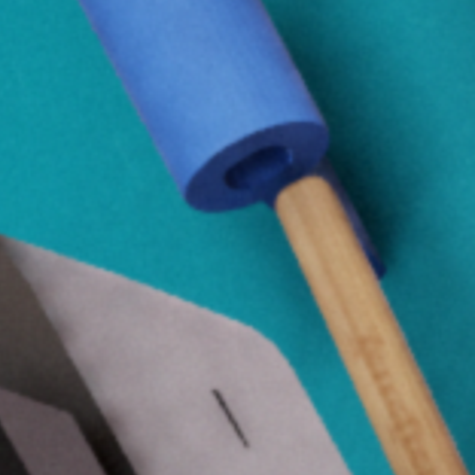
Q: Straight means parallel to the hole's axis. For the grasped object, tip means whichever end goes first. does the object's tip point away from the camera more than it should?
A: yes

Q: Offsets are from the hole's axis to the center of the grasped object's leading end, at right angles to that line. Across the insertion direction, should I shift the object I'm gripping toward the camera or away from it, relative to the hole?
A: I should shift it toward the camera.

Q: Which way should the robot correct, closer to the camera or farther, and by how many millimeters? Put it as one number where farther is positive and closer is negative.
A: -4.0 mm

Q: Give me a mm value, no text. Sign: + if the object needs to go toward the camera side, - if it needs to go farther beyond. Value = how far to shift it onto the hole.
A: 4.0

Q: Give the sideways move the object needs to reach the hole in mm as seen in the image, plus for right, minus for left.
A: -3.0 mm

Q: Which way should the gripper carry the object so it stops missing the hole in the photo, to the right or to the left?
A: It should carry it to the left.

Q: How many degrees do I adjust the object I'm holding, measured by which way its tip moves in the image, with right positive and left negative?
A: -3°

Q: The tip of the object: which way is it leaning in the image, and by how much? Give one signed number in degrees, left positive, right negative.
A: -3°
